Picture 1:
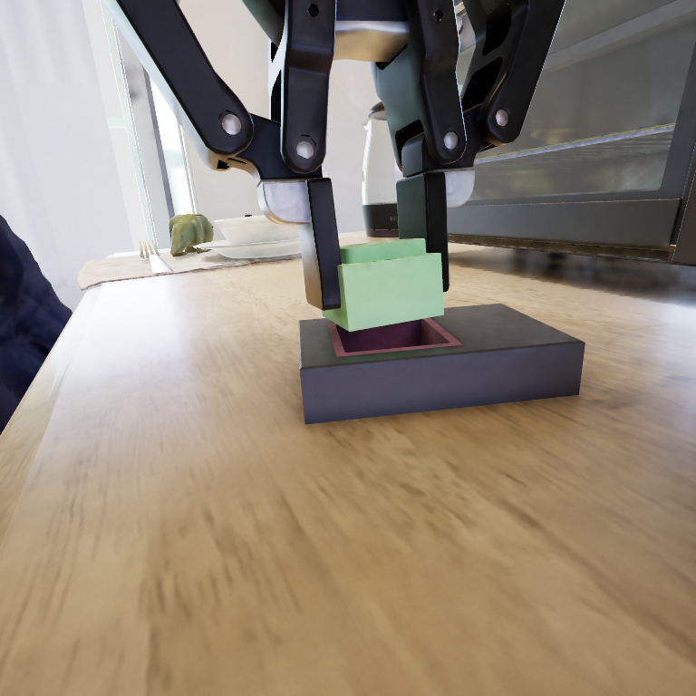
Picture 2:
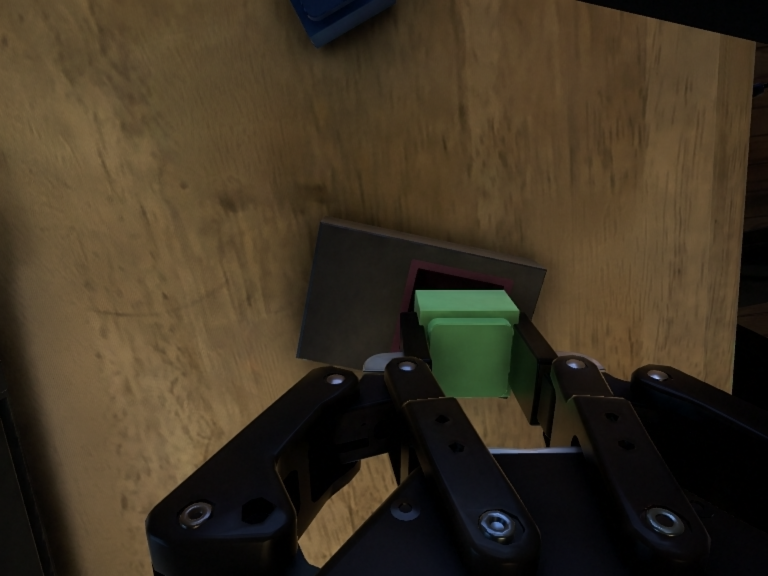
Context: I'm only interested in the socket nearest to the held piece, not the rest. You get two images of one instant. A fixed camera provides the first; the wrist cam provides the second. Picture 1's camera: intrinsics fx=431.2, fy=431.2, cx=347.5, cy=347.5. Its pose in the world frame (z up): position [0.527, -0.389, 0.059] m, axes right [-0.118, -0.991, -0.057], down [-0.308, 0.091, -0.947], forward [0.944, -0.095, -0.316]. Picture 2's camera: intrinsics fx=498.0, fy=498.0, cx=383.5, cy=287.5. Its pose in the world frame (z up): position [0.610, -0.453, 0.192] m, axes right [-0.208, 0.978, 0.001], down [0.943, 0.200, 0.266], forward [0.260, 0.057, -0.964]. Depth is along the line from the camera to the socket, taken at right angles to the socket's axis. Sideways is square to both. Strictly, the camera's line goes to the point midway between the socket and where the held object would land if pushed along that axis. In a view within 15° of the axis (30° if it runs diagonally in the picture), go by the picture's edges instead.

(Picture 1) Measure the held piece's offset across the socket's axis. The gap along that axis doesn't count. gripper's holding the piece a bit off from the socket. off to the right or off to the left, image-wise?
to the left

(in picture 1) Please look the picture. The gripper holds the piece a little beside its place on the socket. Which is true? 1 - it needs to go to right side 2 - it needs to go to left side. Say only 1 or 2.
1

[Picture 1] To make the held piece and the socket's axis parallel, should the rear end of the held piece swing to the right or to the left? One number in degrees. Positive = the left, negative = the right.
-3

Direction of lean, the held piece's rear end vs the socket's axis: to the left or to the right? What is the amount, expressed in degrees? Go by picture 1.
Left, 3 deg

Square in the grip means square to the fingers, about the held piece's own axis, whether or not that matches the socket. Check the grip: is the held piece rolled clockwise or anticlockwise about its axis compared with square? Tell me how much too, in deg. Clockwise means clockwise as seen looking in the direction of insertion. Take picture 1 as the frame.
Clockwise, 1 deg

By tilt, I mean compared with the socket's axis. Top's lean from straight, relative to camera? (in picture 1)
3° away from the camera.

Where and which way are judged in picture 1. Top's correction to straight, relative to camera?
3° toward the camera.

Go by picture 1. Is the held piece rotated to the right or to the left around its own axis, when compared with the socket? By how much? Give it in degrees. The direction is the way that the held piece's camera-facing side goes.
Right, 11 deg

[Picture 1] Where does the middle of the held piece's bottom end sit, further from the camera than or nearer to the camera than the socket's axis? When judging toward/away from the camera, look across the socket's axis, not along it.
Further

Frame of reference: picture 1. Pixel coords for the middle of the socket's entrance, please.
(387, 333)

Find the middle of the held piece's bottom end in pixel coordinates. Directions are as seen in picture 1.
(379, 315)

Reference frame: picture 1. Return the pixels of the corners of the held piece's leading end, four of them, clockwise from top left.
(322, 316), (402, 303), (444, 315), (349, 332)

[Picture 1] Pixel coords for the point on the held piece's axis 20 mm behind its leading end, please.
(373, 255)

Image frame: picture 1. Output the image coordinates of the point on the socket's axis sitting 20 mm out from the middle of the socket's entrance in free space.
(385, 273)

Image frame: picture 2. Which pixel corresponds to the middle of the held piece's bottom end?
(457, 330)

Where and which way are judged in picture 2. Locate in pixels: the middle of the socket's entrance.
(450, 318)

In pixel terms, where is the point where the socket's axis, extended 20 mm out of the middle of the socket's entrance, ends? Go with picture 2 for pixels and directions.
(458, 337)

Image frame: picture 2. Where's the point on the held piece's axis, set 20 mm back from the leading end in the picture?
(467, 356)

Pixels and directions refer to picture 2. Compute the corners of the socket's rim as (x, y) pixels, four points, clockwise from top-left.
(417, 267), (504, 285), (481, 365), (398, 349)

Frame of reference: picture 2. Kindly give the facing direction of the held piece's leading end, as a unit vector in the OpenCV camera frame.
[-0.03, -0.33, 0.94]

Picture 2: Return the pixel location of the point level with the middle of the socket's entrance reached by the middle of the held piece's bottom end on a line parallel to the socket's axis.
(454, 325)

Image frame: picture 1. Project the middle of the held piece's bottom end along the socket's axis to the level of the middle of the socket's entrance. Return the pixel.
(379, 331)
